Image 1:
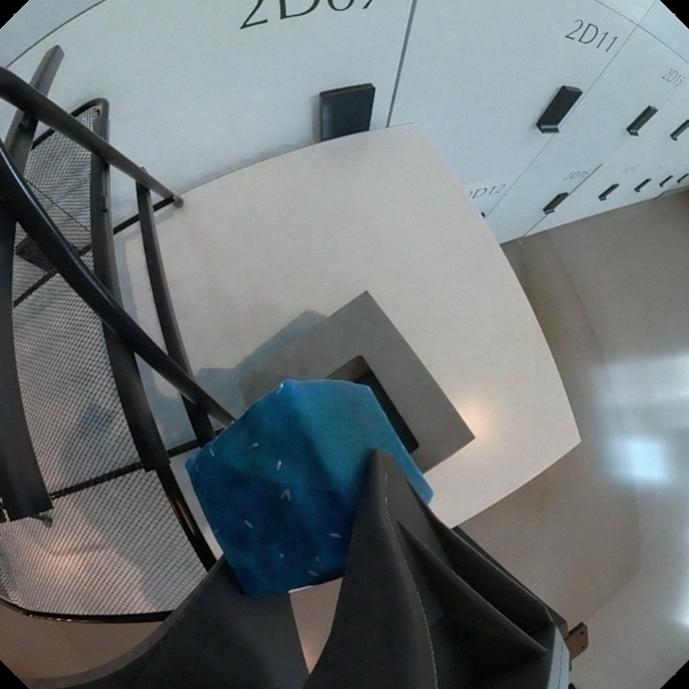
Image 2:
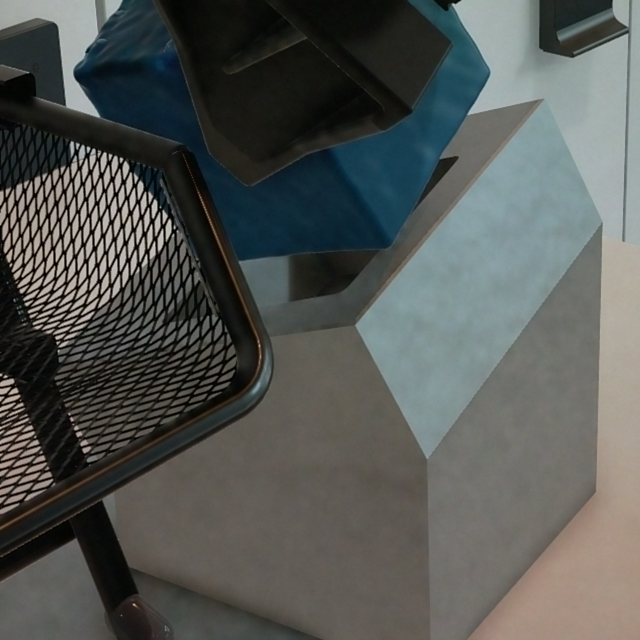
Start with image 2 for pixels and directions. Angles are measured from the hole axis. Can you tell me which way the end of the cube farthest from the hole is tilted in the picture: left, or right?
Left
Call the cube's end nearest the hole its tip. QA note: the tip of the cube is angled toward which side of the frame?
Right
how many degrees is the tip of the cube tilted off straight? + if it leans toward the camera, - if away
-13°
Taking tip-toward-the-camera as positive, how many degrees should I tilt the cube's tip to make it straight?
13 degrees
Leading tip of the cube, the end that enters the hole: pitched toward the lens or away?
Away
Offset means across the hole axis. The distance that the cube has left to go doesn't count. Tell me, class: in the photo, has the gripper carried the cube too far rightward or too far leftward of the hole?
It has carried it too far rightward.
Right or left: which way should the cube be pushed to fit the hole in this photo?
It should be pushed to the left.
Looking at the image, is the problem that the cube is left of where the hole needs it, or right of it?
It's right of it.
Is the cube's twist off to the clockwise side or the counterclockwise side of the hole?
clockwise
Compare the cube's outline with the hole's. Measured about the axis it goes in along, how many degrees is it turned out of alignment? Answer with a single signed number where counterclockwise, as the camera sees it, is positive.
-3 degrees
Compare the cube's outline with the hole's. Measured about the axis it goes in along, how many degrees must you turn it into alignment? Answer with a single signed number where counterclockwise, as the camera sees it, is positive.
+3 degrees
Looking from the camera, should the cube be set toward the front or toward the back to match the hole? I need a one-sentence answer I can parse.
It should be set toward the back.
